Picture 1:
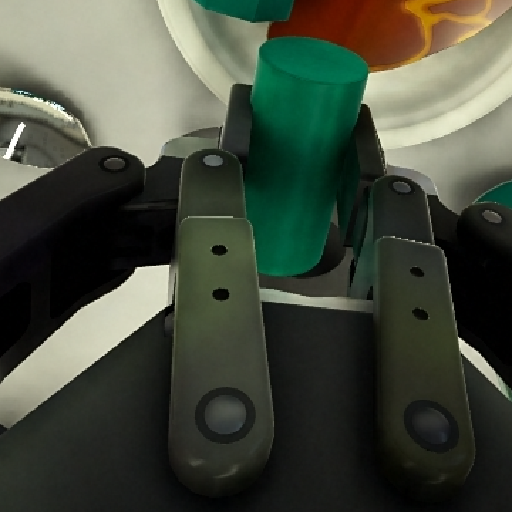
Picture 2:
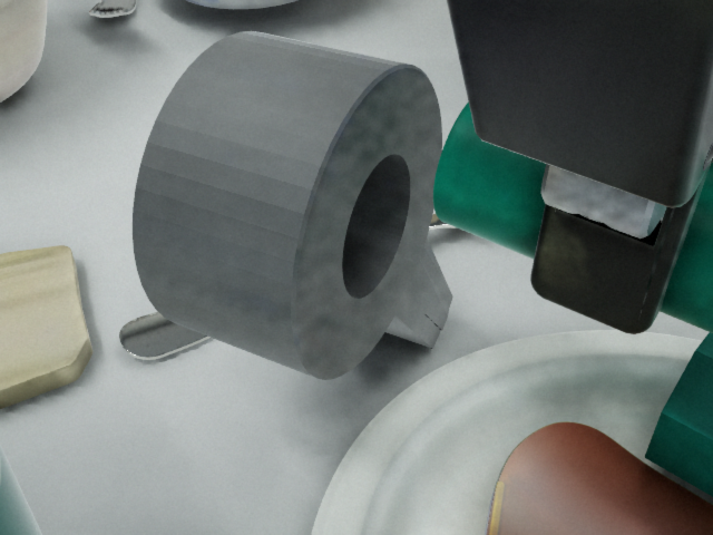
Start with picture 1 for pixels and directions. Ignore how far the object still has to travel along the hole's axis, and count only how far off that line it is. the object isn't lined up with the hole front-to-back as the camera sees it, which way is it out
forward, toward the camera
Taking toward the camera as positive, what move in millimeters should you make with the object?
-18.1 mm
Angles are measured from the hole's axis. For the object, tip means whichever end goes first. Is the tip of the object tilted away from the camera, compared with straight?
No
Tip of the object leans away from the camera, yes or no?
No
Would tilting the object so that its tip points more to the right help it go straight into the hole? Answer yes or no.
yes
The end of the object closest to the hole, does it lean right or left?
It leans left.
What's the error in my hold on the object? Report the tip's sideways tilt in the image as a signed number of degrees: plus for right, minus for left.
-6.0°
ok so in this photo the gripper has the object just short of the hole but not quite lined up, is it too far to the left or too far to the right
too far to the left
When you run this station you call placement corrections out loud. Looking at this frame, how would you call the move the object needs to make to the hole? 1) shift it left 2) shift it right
2
